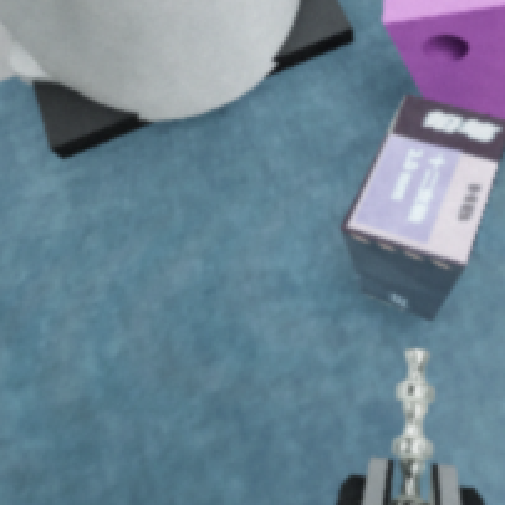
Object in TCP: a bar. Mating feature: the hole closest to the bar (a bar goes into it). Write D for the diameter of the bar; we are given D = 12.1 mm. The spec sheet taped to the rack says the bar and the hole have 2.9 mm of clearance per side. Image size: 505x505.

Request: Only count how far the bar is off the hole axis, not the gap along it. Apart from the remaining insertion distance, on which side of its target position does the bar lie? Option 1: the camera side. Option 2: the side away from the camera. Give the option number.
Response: 2

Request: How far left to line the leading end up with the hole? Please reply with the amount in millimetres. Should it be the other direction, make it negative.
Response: -4.8

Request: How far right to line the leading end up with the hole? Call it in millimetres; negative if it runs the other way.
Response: +4.8

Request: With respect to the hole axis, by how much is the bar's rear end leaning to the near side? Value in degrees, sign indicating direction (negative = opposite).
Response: +9
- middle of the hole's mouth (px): (445, 48)
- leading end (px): (417, 349)
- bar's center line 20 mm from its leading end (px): (414, 415)
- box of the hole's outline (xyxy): [422, 35, 469, 61]
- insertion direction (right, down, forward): [0.08, -0.92, 0.38]
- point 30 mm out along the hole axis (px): (442, 118)
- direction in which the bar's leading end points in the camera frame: [0.09, -0.85, 0.52]
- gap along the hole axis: 111.2 mm
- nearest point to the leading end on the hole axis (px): (432, 348)
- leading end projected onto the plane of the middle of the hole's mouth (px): (432, 56)
